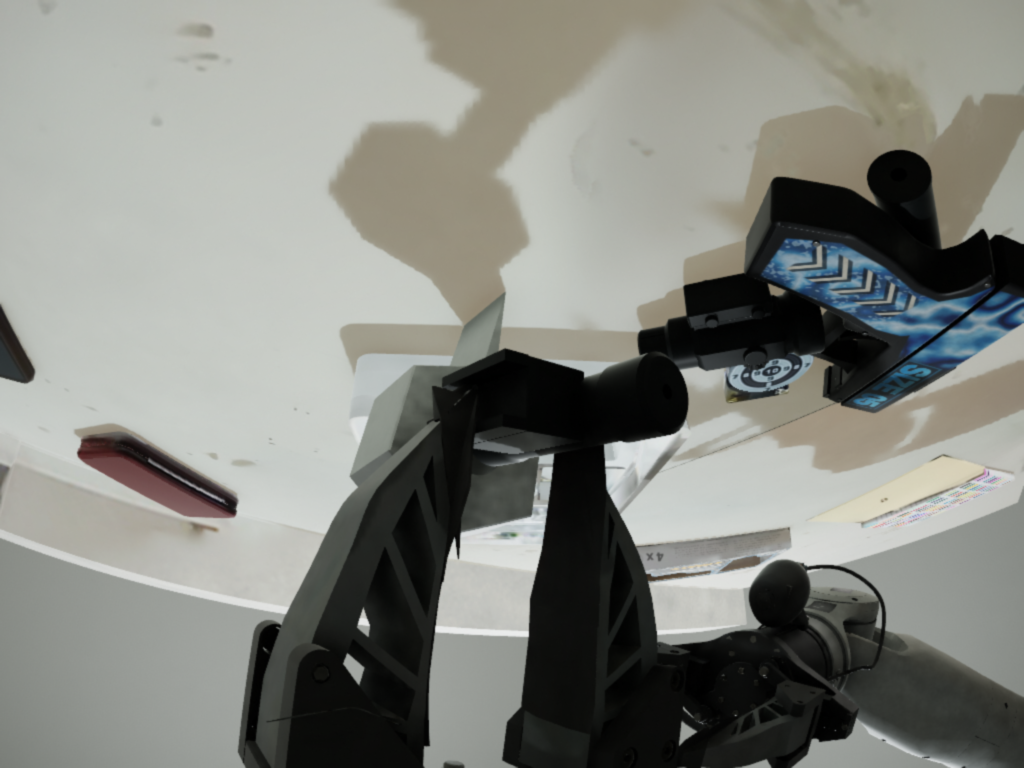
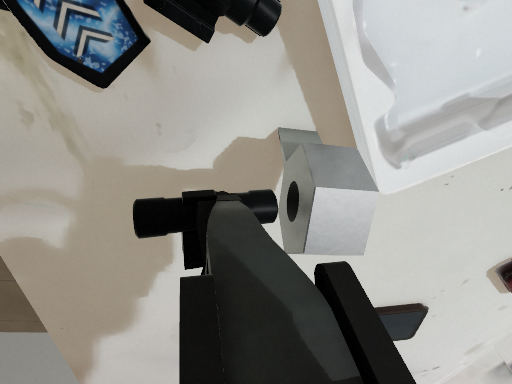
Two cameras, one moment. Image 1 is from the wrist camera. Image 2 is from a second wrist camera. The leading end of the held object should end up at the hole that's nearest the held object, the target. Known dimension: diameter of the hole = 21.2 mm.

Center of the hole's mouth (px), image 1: (474, 442)
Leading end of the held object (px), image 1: (490, 436)
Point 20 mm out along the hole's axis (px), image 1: (515, 420)
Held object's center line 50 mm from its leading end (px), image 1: (617, 404)
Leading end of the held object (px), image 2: (272, 205)
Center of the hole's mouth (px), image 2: (292, 201)
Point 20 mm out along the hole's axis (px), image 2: (254, 198)
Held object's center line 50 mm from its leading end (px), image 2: (169, 215)
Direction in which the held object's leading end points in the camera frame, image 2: [0.95, -0.08, 0.30]
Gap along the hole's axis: 10.6 mm
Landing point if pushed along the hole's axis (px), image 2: (292, 206)
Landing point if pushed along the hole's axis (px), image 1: (469, 448)
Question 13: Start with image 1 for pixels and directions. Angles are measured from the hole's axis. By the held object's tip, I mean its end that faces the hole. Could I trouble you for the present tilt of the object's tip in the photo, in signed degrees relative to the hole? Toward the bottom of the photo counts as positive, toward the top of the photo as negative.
-8°
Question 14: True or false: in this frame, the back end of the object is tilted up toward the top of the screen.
False
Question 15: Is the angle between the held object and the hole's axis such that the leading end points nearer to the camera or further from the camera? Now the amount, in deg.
Further, 9°
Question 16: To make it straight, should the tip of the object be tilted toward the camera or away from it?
The tip should be tilted 9° toward the camera.
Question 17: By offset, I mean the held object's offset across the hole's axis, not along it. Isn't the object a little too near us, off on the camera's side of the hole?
Yes
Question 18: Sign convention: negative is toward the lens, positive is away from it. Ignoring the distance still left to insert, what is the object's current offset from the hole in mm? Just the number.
-2.8
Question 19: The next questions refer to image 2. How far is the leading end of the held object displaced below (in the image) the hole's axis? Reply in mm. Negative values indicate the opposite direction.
2.8
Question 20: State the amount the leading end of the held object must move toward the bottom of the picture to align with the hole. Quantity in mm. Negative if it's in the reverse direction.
-2.8
